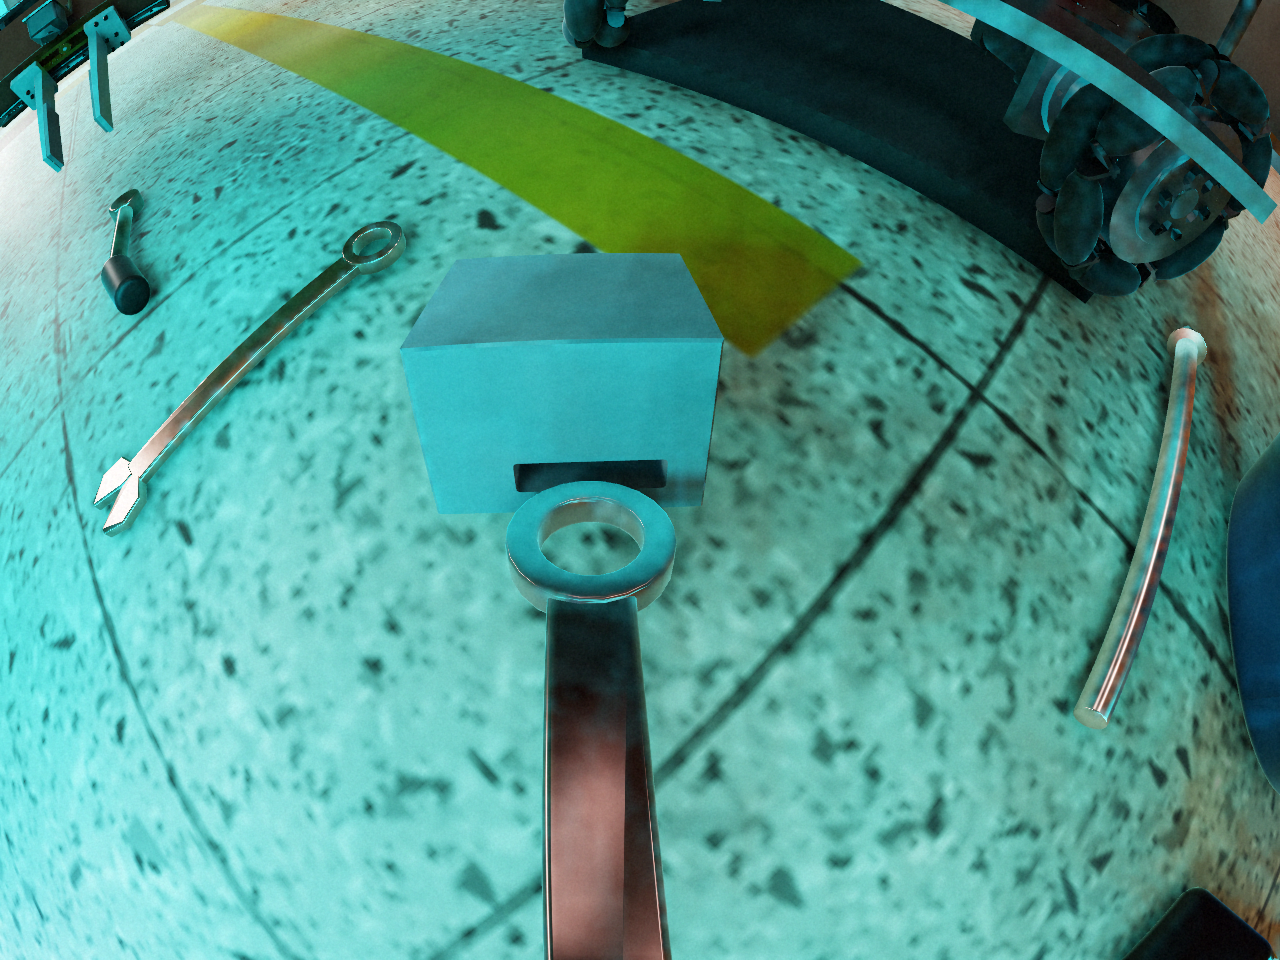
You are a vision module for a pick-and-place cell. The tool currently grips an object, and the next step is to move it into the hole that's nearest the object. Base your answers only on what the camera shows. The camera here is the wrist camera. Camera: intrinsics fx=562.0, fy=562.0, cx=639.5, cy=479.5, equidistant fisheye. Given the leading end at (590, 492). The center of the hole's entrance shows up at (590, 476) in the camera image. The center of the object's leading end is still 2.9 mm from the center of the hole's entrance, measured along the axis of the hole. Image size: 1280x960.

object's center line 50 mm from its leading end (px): (594, 708)
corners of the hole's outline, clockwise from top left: (512, 464), (668, 459), (665, 487), (516, 492)
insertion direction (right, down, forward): [-0.09, -0.64, 0.77]
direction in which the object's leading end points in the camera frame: [-0.08, -0.63, 0.77]
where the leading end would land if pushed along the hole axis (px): (589, 483)
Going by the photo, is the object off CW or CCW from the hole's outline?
It's off 2° CW.
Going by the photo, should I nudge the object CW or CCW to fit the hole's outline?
Nudge it 2° CCW.
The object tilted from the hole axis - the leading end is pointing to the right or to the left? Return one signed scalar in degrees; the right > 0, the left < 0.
1
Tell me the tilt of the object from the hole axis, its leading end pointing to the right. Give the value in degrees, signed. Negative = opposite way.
1
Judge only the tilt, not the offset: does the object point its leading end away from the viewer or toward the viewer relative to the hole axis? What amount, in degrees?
0 degrees
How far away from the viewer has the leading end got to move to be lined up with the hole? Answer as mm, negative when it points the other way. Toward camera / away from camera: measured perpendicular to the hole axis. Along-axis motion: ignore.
-2
